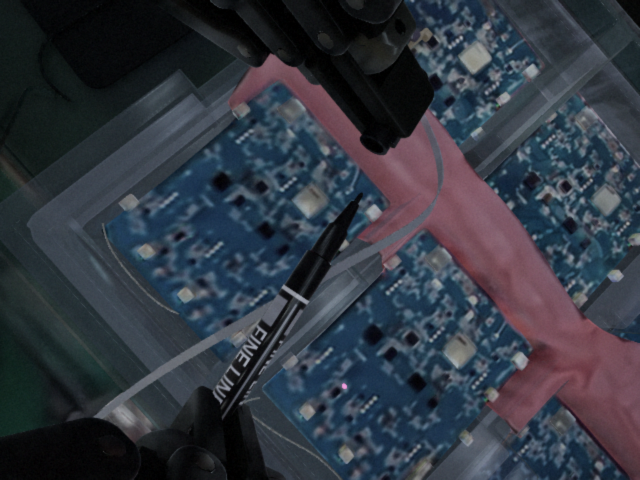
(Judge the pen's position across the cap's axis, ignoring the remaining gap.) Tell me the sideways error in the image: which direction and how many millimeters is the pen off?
Right, 5.8 mm
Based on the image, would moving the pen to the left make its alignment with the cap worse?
No
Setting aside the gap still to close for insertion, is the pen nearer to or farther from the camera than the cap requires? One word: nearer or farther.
nearer
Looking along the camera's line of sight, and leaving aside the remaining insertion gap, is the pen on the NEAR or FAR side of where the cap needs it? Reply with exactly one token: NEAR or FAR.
NEAR
